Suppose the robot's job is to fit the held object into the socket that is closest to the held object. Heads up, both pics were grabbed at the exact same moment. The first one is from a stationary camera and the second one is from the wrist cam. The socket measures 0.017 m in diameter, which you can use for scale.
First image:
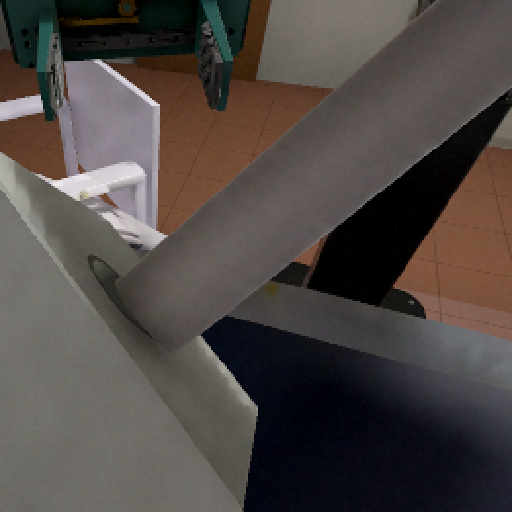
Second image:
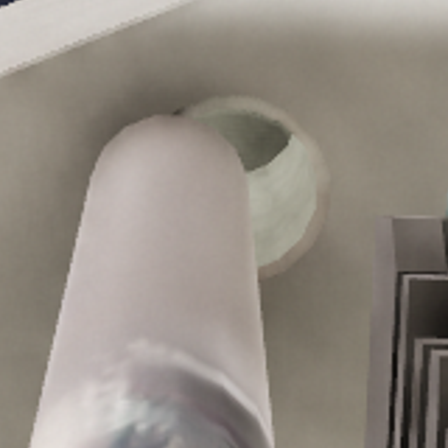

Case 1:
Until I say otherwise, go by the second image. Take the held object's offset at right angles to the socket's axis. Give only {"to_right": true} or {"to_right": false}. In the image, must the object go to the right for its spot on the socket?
{"to_right": true}
